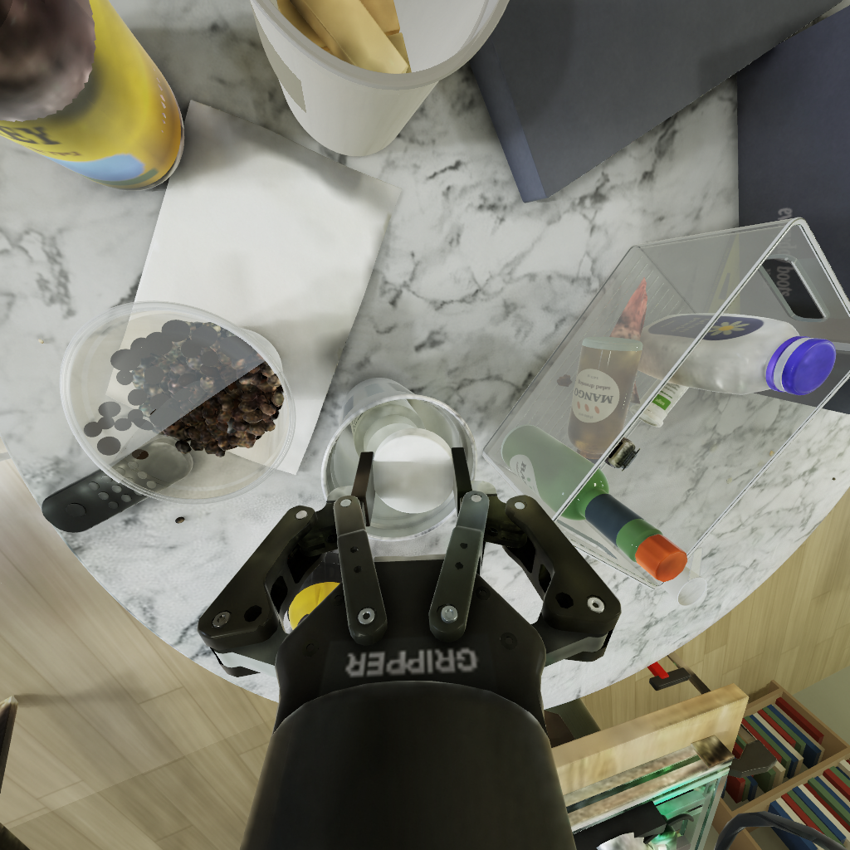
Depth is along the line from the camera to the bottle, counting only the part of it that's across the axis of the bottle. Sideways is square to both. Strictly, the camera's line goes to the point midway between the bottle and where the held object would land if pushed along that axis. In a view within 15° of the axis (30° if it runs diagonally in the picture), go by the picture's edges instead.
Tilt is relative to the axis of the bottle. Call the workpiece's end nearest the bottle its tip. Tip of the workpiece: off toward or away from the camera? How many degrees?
Away, 9°
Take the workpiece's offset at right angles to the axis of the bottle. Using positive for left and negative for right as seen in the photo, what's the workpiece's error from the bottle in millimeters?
-6 mm
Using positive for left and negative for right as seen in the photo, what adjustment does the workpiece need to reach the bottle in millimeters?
+6 mm
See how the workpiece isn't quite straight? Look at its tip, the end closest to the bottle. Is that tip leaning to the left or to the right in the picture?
Right
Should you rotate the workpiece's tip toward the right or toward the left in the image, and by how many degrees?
Toward the left, 13°
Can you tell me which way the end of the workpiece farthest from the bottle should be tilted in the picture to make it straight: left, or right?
Right
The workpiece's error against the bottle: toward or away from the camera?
Toward
